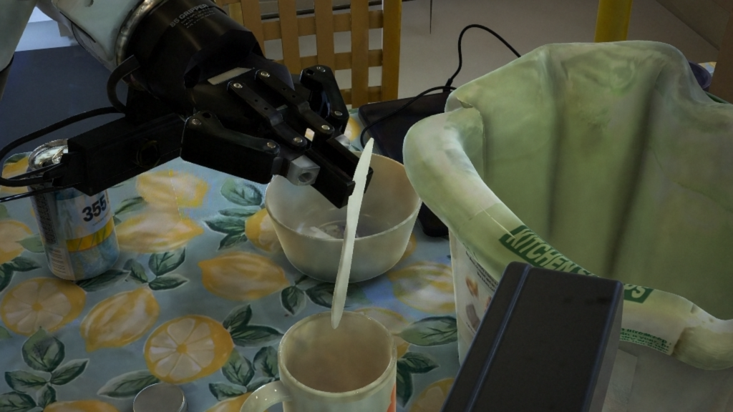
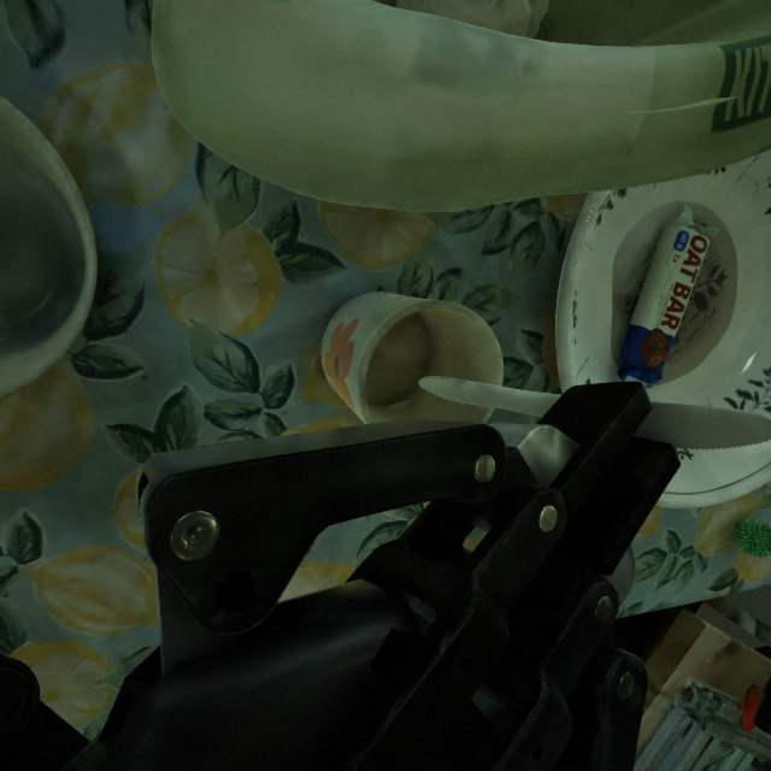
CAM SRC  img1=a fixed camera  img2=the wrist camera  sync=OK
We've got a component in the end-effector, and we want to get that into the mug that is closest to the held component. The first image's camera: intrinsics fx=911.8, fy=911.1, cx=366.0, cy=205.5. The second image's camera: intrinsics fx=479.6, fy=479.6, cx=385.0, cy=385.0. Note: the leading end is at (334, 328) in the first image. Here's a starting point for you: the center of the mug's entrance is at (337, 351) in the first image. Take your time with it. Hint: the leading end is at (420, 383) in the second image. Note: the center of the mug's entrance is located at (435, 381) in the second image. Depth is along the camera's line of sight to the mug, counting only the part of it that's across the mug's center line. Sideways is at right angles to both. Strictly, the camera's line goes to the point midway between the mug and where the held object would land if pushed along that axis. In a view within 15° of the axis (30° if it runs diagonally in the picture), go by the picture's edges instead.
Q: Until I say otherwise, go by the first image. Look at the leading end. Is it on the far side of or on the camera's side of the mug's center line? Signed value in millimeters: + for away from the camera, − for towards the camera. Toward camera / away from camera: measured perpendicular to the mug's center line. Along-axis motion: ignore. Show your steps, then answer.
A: The first image: leading end at (334, 328), mug at (337, 351)
The second image: leading end at (420, 383), mug at (435, 381)
Let g be the gap along the axis, d the offset away from the first image's camera, and s the offset to the right in the first image
s ≈ -1.1 mm
In the first image it looks 16.0 mm out along the axis: 0.71 g + 0.71 d = 16.0
In the second image it looks -6.2 mm out along the axis: 0.46 g - 0.86 d - 0.23 s = -6.2
Solving: g = 9.8 mm, d = 12.7 mm
Final answer: 12.7
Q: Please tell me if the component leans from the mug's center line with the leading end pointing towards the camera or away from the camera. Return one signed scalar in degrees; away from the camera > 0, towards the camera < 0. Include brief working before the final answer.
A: Leading end at (334, 328)
50 mm back along its center line: (343, 274)
If it were straight, that would be at (332, 273)
The difference has a component of 1.0 px towards the camera
At about 0.97 px/mm, that's 1.0 / 0.97 = 1.0 mm
Its rear end leans asin(1.0 / 50) = 1° that way, so its leading end points away from the camera
Final answer: 1
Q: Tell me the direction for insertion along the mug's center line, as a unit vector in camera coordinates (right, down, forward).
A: [0.01, 0.81, 0.59]
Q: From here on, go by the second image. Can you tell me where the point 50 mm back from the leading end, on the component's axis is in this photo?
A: (475, 392)
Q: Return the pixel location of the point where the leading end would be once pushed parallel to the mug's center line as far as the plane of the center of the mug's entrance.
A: (412, 379)
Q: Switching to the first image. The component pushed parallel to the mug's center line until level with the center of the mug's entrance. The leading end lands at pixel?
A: (335, 338)
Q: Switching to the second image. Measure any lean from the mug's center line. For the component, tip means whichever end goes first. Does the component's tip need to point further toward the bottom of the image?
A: No
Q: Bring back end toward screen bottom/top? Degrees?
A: Toward screen bottom, 9°
